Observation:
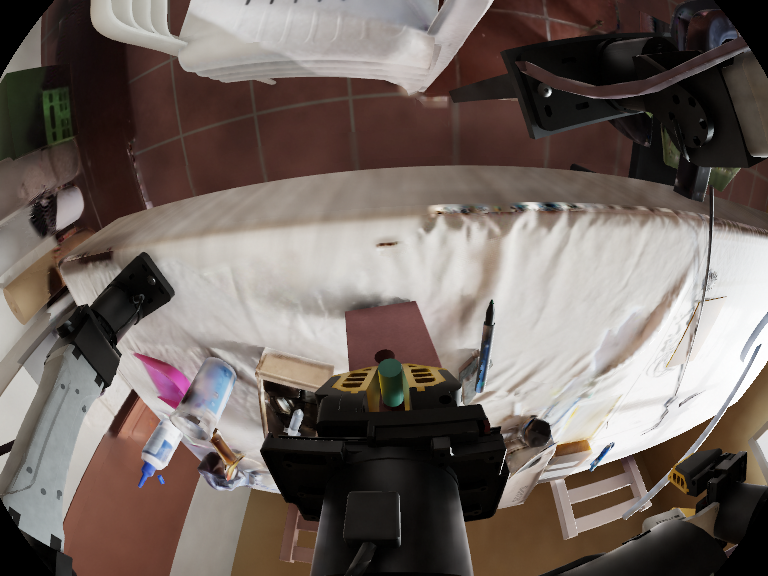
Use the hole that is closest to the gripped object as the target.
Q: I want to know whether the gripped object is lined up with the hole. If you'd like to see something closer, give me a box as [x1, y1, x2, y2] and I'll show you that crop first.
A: [340, 350, 440, 450]
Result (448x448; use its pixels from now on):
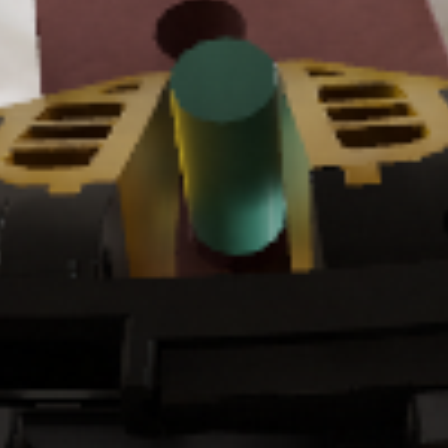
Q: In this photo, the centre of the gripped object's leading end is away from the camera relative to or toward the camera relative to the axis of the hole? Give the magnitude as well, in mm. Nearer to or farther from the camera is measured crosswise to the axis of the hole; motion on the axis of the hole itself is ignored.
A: 0 mm
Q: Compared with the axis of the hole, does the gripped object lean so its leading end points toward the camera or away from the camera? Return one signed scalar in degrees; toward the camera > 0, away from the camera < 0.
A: -4.2
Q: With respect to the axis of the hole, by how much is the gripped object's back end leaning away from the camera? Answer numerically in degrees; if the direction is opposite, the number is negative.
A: -4.2
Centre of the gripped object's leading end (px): (237, 215)
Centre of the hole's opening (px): (241, 228)
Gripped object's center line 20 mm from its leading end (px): (230, 146)
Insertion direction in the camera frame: [0.08, 0.83, 0.55]
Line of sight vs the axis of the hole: 35.2°
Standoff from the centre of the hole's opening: 4 mm
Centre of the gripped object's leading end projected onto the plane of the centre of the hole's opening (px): (239, 230)
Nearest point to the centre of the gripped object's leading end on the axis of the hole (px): (240, 213)
